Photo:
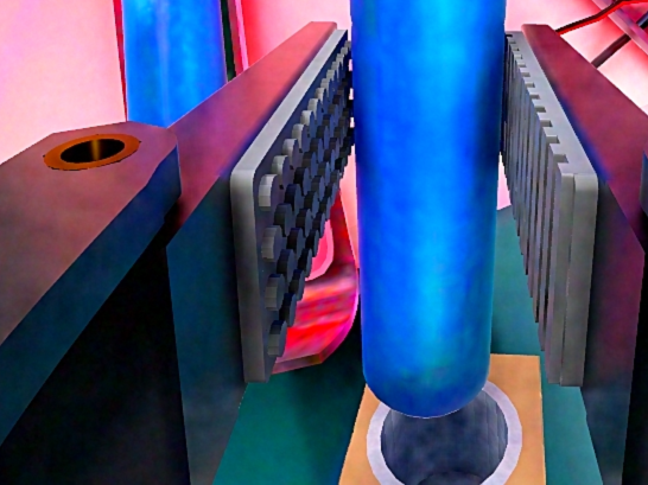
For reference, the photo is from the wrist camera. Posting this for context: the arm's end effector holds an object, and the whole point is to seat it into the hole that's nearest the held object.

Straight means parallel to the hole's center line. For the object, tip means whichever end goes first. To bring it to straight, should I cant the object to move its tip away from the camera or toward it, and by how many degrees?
Tip toward the camera, 3°
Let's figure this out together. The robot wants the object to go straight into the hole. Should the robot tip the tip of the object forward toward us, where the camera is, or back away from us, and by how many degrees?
Forward toward us, 3 degrees.
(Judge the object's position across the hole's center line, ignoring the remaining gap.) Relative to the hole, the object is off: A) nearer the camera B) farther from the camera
B
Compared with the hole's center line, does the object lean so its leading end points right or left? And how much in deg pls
4° left
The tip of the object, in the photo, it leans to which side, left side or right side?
left
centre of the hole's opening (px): (444, 432)
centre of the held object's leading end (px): (426, 367)
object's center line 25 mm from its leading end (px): (426, 261)
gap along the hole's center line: 16 mm
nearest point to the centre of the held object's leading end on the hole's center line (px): (438, 369)
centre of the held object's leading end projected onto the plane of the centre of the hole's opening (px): (431, 430)
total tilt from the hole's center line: 5°
